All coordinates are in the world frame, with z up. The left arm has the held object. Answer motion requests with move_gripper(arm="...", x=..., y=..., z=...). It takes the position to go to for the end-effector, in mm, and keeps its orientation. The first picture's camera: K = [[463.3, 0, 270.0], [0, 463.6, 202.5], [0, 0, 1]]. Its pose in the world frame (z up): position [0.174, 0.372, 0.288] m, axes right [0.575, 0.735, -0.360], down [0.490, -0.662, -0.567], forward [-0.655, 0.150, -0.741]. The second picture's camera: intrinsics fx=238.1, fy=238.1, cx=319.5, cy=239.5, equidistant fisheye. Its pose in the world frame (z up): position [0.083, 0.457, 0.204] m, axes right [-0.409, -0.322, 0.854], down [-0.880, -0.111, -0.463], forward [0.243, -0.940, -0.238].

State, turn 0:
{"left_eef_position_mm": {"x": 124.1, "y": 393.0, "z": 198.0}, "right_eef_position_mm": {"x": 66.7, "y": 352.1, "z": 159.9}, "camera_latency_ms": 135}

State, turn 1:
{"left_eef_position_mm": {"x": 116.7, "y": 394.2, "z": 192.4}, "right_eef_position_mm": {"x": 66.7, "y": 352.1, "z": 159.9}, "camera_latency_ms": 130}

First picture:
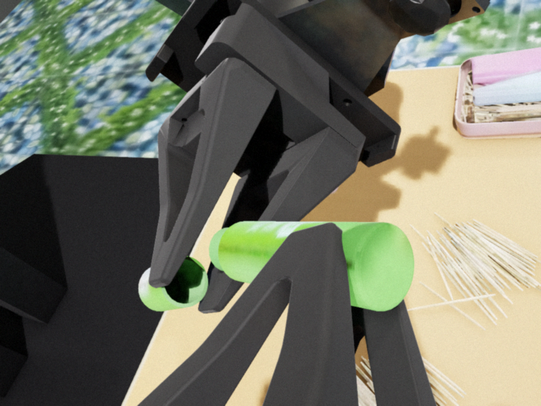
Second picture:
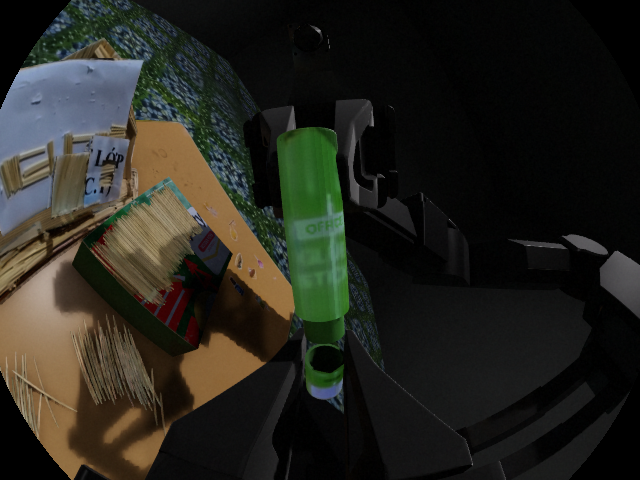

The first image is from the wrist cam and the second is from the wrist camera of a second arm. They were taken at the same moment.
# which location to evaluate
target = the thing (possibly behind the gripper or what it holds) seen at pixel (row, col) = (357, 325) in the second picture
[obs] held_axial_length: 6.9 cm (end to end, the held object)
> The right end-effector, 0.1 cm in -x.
move_gripper(arm="right", x=65.7, y=352.1, z=159.9)
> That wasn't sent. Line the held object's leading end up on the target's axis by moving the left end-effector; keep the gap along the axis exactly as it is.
move_gripper(arm="left", x=121.2, y=386.6, z=192.9)
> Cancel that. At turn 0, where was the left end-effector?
{"x": 124.1, "y": 393.0, "z": 198.0}
